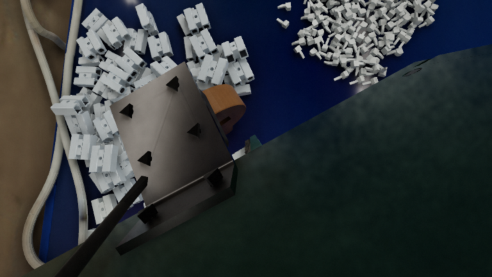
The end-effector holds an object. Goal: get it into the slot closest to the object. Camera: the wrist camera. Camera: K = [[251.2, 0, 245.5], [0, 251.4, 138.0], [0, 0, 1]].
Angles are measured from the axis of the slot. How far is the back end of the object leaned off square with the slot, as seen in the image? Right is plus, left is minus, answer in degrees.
-5°

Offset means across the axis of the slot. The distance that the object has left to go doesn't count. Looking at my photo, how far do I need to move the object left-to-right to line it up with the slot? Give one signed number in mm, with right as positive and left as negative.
-2.2 mm

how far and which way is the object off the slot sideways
2.2 mm right

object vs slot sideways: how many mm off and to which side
2.2 mm, right

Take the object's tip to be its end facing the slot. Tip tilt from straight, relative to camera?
7° away from the camera.

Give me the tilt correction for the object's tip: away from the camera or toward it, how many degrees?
Toward the camera, 7°
